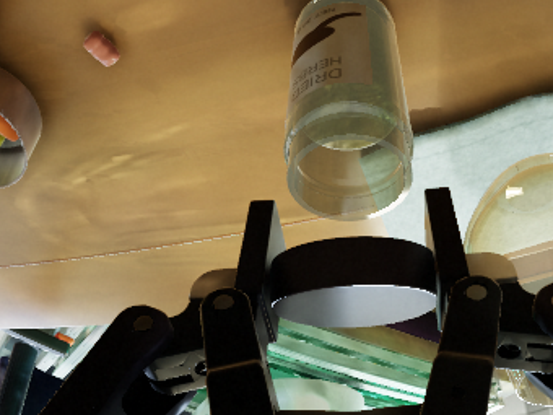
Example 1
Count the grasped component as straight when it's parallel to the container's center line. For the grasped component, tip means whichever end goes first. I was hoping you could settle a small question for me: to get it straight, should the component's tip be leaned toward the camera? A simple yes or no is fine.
No
